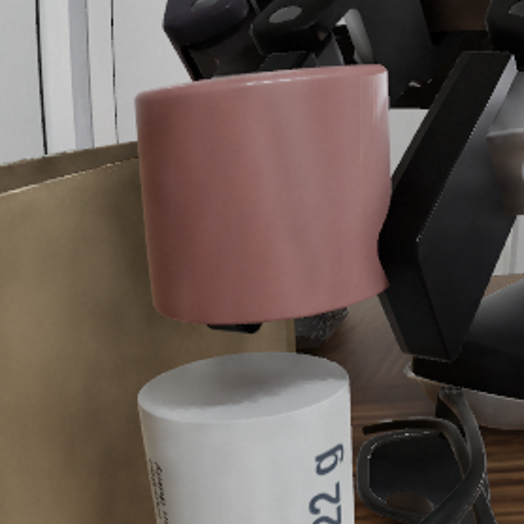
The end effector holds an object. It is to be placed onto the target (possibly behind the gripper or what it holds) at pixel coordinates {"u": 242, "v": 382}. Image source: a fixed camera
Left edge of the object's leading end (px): (154, 303)
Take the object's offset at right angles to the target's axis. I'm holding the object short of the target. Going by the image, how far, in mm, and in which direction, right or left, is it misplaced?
5 mm, right
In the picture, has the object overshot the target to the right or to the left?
It has overshot to the right.
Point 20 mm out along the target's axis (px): (230, 226)
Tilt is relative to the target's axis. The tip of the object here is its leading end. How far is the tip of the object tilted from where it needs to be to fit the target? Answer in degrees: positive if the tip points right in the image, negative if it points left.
+3°
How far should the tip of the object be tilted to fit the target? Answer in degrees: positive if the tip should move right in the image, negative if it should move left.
-3°
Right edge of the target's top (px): (348, 373)
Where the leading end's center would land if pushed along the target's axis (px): (281, 393)
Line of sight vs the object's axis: 74°
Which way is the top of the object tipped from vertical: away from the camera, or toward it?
toward
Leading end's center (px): (273, 285)
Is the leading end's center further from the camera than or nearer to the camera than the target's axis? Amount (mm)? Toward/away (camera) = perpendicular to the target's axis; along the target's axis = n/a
Nearer, 6 mm
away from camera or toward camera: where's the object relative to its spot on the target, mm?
toward camera, 6 mm
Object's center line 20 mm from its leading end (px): (256, 114)
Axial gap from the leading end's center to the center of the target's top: 13 mm
